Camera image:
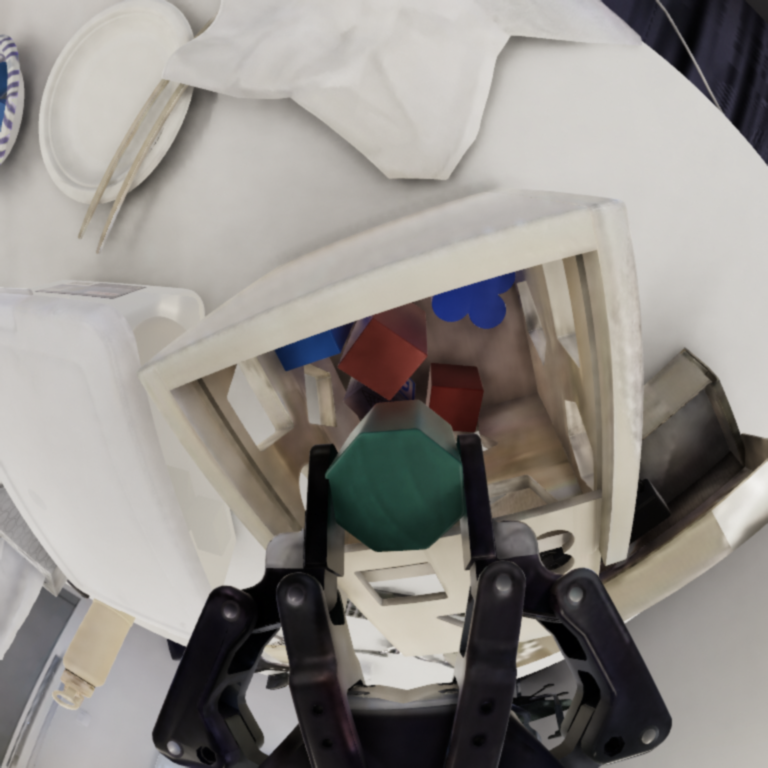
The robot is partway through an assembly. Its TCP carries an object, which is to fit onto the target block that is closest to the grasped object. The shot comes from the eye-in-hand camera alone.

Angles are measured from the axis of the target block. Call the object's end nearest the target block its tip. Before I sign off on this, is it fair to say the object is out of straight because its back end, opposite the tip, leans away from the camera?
No
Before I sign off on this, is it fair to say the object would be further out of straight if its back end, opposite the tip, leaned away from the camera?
No
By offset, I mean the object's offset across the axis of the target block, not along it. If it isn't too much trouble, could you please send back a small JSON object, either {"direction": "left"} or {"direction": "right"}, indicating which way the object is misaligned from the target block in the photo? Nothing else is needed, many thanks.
{"direction": "right"}
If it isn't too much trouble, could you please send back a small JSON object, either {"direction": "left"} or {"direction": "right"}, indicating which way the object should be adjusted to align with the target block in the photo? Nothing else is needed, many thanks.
{"direction": "left"}
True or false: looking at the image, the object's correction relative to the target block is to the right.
False
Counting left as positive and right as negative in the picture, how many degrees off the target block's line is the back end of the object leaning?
3°
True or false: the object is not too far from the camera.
False
